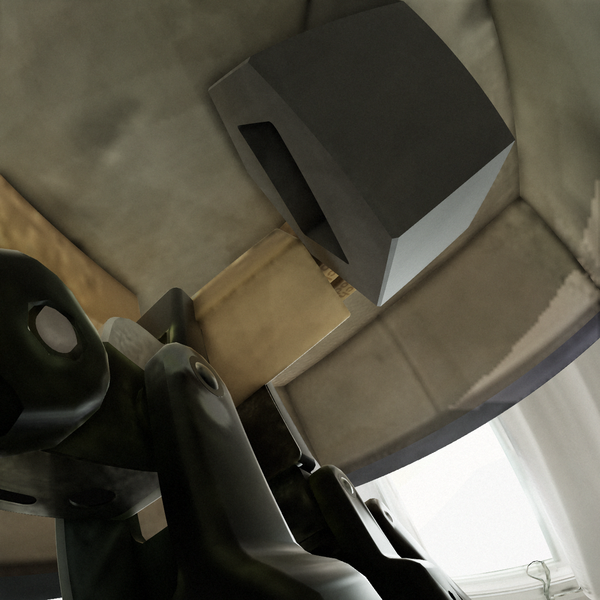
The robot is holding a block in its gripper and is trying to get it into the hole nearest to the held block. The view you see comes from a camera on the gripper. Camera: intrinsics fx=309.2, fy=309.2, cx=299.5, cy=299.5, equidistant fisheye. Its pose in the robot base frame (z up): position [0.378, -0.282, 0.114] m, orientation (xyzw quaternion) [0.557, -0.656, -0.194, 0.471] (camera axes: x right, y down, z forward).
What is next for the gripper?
Twist the block 8° clockwise, as seen from its back end. Move the block 16.6 mm up in the image and 16.0 mm toward the camera. Then push it straight in.
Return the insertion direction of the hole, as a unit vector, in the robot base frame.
[0.34, -0.92, -0.20]
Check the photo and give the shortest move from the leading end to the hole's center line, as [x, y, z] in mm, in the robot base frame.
[21.1, 8.7, -3.3]
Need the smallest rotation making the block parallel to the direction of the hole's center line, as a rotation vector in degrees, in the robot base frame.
[-2, 0, -1]
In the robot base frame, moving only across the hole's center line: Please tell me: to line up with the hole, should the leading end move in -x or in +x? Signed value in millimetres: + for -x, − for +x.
-21.1
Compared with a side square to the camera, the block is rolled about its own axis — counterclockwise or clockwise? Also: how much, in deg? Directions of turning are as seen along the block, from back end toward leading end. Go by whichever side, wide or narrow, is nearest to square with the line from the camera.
Clockwise, 30°
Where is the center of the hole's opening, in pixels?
(291, 191)
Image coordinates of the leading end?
(314, 270)
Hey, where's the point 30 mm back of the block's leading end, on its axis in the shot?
(221, 350)
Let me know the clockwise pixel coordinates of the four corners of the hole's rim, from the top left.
(235, 125), (272, 121), (350, 266), (303, 233)
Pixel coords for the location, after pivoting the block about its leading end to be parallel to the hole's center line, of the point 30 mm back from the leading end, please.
(218, 347)
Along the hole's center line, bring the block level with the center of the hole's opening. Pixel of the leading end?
(325, 261)
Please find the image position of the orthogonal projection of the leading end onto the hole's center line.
(277, 201)
